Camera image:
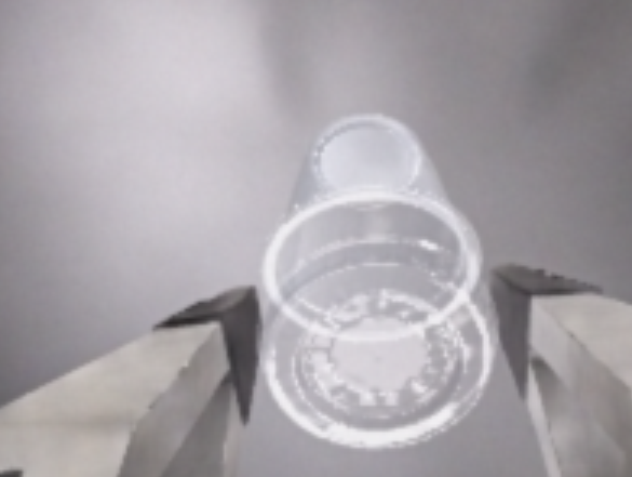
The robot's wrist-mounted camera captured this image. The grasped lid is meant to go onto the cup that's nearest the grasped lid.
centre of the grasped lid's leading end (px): [378, 341]
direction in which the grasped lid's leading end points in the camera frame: [-0.06, -0.58, 0.81]
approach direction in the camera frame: [-0.06, -0.77, 0.64]
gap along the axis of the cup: 11.5 mm
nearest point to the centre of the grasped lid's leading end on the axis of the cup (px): [374, 317]
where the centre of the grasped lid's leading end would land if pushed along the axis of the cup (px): [375, 297]
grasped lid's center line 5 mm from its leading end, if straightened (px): [379, 362]

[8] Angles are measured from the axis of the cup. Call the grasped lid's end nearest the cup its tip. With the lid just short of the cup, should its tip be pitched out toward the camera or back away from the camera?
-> Out toward the camera

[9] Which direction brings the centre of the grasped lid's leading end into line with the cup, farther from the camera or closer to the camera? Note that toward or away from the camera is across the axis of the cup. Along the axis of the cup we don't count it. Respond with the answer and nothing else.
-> closer
